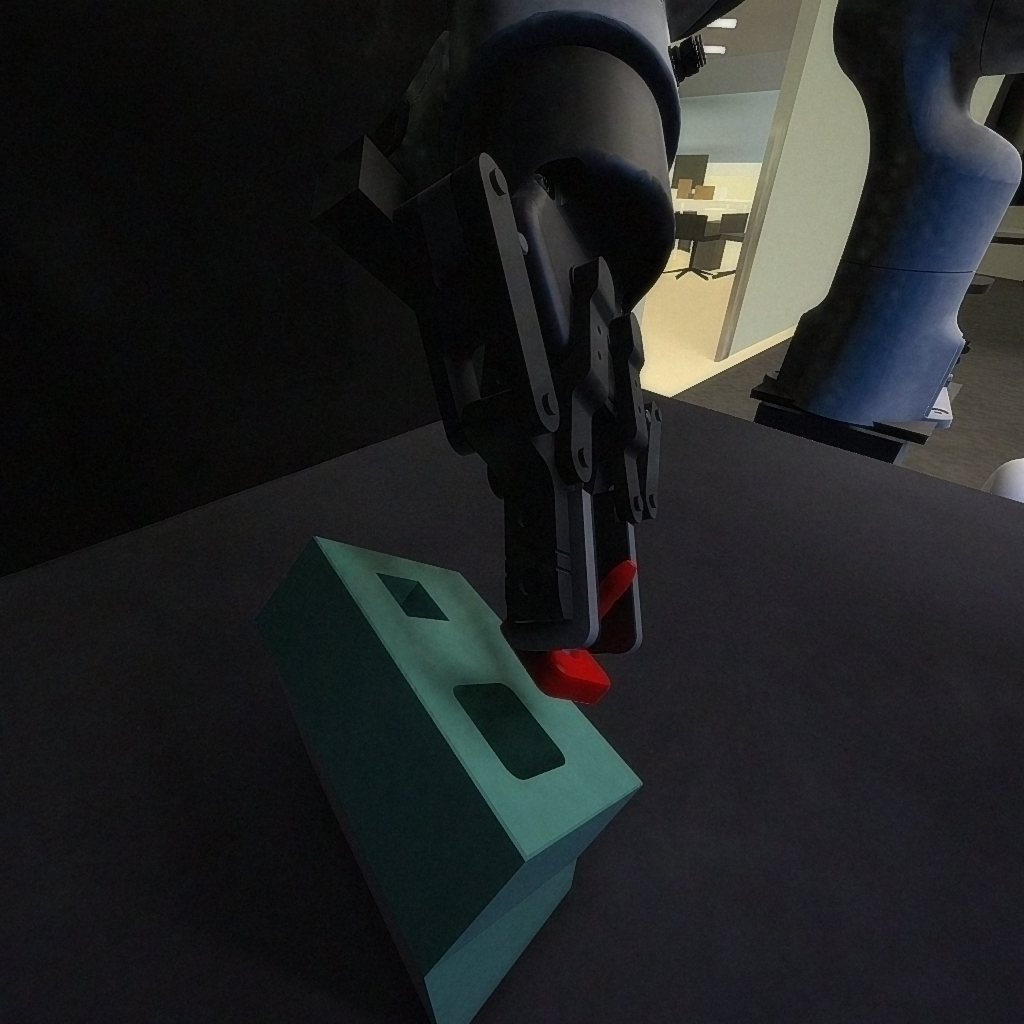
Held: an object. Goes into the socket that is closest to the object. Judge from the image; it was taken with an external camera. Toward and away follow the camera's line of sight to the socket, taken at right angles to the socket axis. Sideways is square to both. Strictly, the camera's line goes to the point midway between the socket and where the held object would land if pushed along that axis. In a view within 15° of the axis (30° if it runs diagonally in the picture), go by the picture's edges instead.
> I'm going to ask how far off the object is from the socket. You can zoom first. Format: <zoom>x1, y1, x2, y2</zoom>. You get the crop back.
<zoom>340, 500, 690, 850</zoom>
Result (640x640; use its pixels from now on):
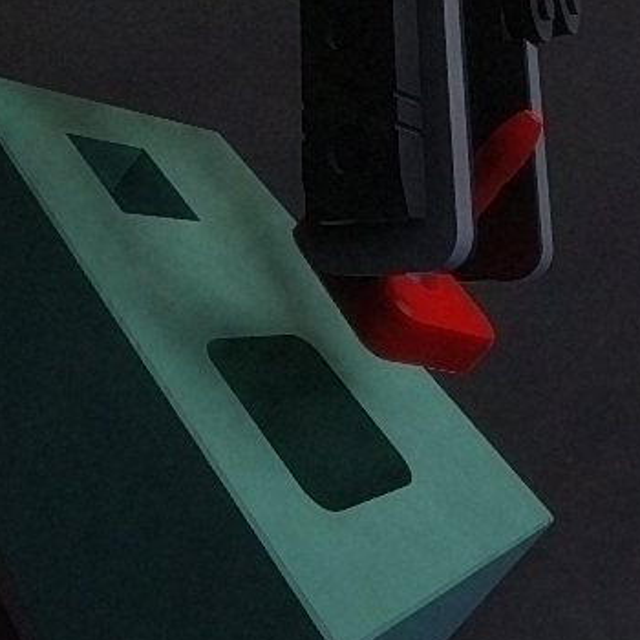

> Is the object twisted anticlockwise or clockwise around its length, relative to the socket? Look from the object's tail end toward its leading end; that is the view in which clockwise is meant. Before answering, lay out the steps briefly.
Across its leading end, its midline runs from [333, 243] to [425, 372]
Matched to the socket, that would run from [323, 241] to [434, 372]
So it's rolled about 12° clockwise
=> Clockwise

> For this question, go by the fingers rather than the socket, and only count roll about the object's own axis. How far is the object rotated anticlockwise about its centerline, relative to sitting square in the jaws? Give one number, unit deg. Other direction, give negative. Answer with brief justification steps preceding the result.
Across its leading end, its midline runs from [333, 243] to [425, 372]
Square in the fingers, that would run from [324, 241] to [434, 372]
So it's rolled about 11° clockwise
=> -11

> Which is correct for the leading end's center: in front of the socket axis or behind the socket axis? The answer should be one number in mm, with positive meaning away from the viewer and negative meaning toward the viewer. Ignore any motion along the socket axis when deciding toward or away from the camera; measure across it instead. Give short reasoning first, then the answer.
Leading end at [376, 303], socket at [312, 412]
Gap along the axis ≈ 18.5 mm
Pushed straight in, it lands at [301, 395]
Its miss has a component of 4.5 px away from the viewer
Scale that way ≈ 3.07 px/mm
Offset = 4.5 / 3.07 = 1.5 mm
=> +1.5

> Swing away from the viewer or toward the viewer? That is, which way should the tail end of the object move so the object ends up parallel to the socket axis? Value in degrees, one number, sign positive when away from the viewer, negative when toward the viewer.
+1

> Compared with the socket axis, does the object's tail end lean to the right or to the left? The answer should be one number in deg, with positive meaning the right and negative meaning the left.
+1

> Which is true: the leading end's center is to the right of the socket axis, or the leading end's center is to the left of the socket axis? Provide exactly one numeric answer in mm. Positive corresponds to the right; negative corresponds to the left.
-2.7

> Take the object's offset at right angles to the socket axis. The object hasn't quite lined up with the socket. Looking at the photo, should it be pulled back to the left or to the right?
It should be pulled back to the right.
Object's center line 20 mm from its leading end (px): [462, 202]
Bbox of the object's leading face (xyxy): [279, 227, 473, 380]
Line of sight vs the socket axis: 64°
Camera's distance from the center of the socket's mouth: 14.6 cm
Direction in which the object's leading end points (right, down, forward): [-0.61, 0.78, 0.16]
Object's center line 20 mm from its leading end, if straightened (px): [460, 200]
